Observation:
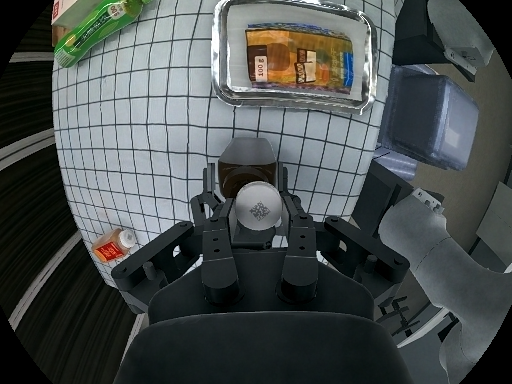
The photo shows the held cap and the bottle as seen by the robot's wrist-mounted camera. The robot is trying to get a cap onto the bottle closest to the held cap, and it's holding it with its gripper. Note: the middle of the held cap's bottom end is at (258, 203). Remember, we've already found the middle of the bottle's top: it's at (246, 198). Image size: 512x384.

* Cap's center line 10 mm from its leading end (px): (258, 207)
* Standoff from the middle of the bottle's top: 9 mm
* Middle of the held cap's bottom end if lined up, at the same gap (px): (246, 204)
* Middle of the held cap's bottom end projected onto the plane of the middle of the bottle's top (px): (258, 198)
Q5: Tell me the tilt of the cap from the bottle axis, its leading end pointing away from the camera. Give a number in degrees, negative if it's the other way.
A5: +12
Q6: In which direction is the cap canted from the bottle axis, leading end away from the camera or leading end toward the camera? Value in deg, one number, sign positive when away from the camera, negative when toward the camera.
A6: +12
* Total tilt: 12°
